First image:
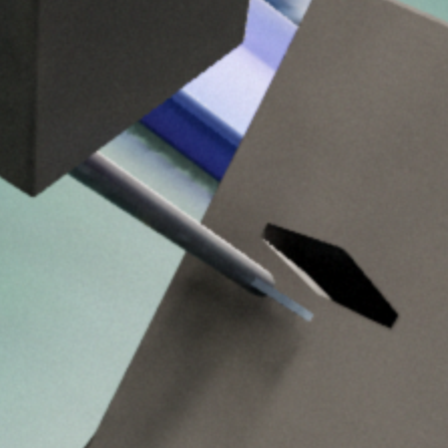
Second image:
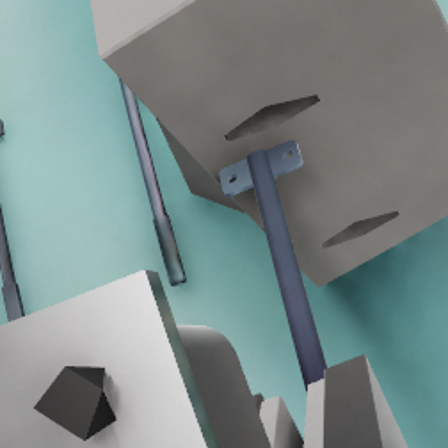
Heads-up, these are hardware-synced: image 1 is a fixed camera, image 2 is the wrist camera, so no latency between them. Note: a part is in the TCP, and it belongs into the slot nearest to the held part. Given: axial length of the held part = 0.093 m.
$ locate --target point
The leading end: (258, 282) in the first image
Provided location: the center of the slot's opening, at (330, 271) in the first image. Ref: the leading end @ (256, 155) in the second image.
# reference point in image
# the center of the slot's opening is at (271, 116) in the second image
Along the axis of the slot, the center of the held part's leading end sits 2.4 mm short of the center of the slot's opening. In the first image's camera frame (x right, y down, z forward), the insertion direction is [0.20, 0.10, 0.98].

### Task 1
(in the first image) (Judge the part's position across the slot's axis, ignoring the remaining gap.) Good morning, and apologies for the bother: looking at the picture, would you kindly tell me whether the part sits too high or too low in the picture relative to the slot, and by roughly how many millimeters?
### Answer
Too low, by 1 mm

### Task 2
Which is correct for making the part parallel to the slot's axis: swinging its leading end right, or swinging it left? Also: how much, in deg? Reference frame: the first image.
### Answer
Left, 3°

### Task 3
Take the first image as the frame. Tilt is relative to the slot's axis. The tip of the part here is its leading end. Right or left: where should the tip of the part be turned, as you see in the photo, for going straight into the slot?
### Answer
left

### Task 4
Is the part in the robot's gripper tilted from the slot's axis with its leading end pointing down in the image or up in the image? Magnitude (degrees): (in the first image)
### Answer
Down, 2°

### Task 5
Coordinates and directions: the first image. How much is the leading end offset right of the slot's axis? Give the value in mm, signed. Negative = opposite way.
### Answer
-9

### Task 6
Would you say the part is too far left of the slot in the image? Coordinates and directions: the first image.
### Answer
Yes
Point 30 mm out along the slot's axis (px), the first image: (273, 222)
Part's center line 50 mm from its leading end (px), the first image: (104, 177)
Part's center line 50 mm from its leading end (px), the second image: (309, 352)
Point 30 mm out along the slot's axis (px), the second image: (312, 219)
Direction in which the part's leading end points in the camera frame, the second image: [-0.21, -0.66, 0.73]
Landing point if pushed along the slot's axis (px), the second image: (253, 147)
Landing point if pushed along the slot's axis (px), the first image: (263, 285)
